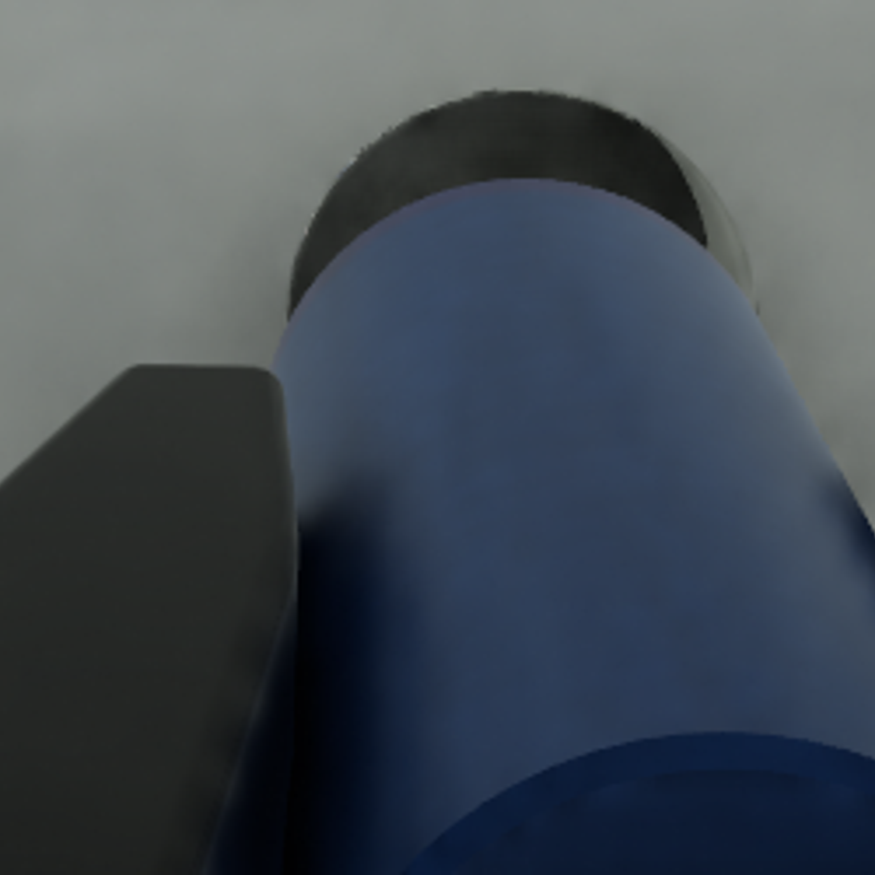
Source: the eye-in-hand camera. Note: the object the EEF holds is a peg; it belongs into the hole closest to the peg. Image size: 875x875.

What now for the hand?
Swing the peg's back end 6.3 deg toward the top of the picture, pivoting on its leading end. Move the peg 1.6 mm to the right. Then push it straight in.
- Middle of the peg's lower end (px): [522, 432]
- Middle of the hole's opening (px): [522, 327]
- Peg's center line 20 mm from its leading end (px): [590, 643]
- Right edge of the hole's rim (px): [758, 327]
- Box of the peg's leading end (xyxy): [260, 174, 784, 689]
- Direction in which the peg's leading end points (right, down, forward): [0.01, -0.06, 1.00]
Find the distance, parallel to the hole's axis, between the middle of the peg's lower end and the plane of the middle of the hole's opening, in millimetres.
Hard to tell when looking along the axis: probably 15 to 32 mm. A look from the side would help.
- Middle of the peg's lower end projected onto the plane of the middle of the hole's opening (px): [477, 331]
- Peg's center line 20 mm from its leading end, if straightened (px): [578, 558]
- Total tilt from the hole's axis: 6.3 deg
